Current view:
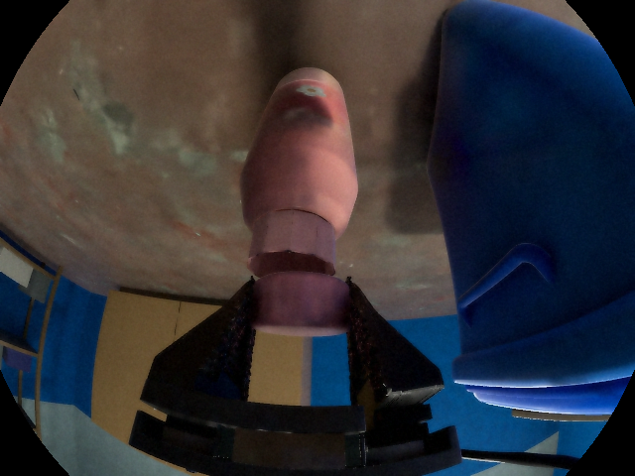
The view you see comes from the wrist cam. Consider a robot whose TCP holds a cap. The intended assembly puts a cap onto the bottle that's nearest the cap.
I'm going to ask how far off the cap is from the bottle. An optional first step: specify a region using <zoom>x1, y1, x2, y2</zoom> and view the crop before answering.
<zoom>230, 160, 450, 380</zoom>
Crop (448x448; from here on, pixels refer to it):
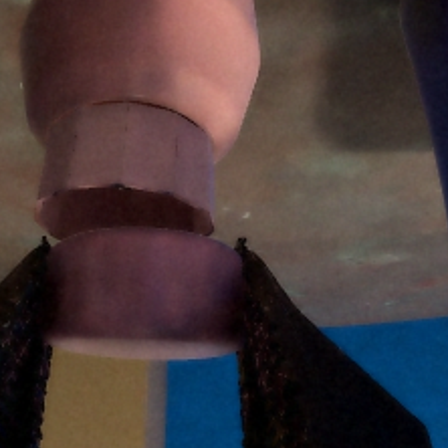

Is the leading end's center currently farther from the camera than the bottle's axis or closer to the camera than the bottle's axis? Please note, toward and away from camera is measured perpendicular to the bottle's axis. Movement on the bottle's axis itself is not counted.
Farther

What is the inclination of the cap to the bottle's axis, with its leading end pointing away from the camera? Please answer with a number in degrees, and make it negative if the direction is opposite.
-2

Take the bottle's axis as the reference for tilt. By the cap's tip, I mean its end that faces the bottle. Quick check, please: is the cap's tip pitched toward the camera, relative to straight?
Yes

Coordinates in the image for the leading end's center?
(146, 258)

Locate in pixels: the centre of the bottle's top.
(123, 226)

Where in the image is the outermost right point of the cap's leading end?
(239, 262)

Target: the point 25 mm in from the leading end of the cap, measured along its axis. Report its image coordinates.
(142, 348)

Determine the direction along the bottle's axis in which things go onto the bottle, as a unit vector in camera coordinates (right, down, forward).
[0.02, -0.86, 0.51]

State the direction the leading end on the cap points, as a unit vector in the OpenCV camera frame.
[0.01, -0.87, 0.49]

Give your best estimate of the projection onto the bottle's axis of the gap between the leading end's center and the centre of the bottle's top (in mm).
5.0 mm

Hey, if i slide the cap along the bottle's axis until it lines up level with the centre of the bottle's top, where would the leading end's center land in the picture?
(146, 241)
